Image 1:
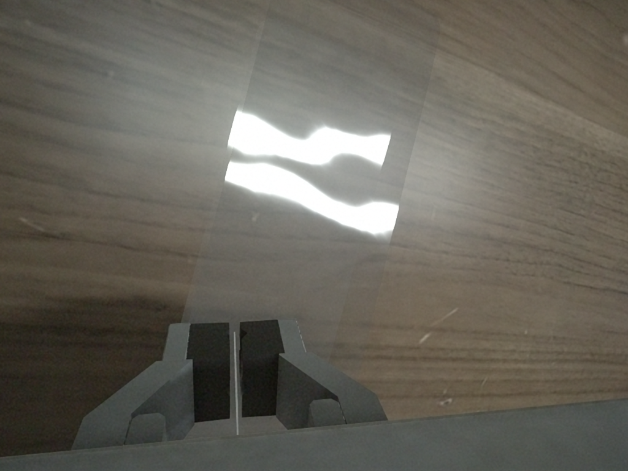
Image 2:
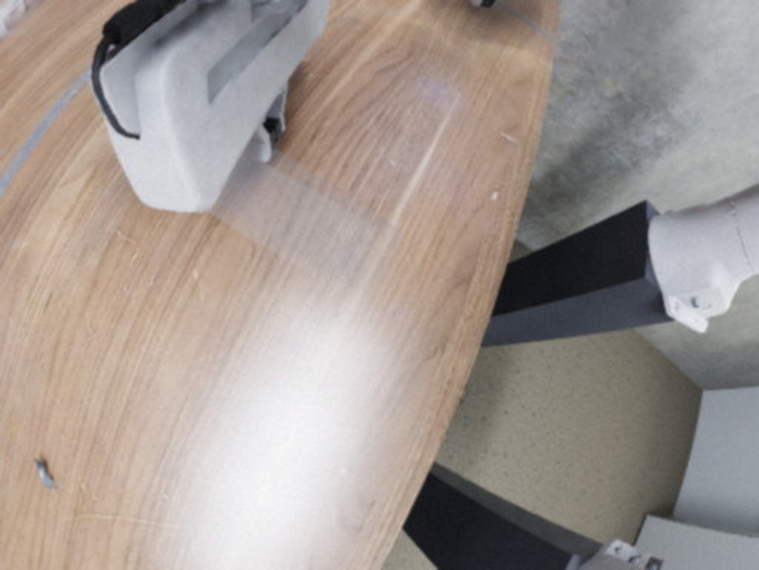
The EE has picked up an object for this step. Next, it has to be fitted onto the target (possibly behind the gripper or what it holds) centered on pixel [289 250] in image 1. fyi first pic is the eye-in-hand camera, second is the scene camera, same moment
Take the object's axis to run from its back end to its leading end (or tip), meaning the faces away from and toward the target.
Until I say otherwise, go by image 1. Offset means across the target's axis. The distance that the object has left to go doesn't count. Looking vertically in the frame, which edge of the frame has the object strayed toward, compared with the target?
The top edge

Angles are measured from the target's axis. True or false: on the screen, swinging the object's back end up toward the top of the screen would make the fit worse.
True
